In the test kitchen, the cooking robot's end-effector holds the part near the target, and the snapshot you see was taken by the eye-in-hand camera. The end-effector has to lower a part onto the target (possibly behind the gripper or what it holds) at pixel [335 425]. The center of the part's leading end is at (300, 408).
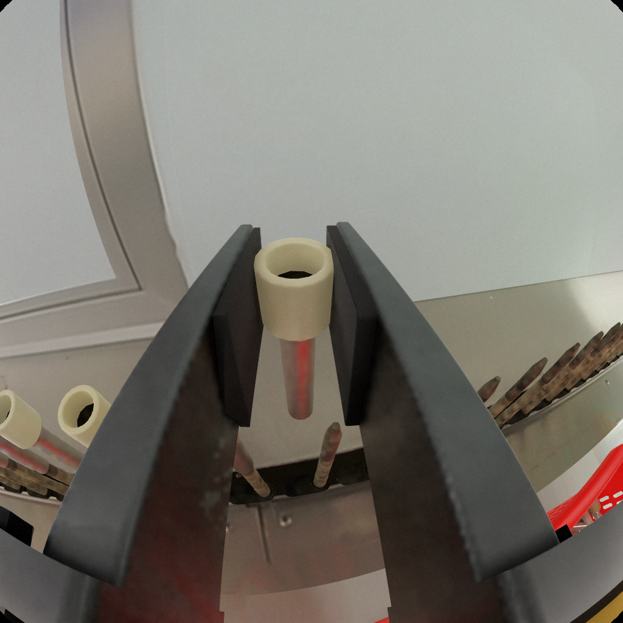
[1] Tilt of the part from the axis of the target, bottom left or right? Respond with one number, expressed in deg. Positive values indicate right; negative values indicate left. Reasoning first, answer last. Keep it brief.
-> Bottom at (300, 408)
50 mm back along its center line: (297, 345)
If it were straight, that would be at (300, 347)
The difference has a component of 2.5 px left
At about 2.91 px/mm, that's 2.5 / 2.91 = 0.9 mm
Its rear end leans asin(0.9 / 50) = 1° that way, so its bottom points right
Final answer: 1
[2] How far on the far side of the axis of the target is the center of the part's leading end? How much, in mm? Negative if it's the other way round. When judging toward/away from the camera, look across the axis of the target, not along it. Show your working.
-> Bottom at (300, 408), target at (335, 425)
Gap along the axis ≈ 1.3 mm
Pushed straight on, it lands at (300, 409)
Its miss has a component of 11.9 px to the far side
Scale that way ≈ 1.89 px/mm
Offset = 11.9 / 1.89 = 6.3 mm
Final answer: 6.3
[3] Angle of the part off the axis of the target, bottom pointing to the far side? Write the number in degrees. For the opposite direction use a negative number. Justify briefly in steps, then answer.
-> If it were straight, the part would be seen about 25° from end-on
It's seen about 25° from end-on
Its rear end leans 25 - 25 = 0°
Final answer: 0
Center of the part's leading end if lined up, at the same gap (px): (336, 424)
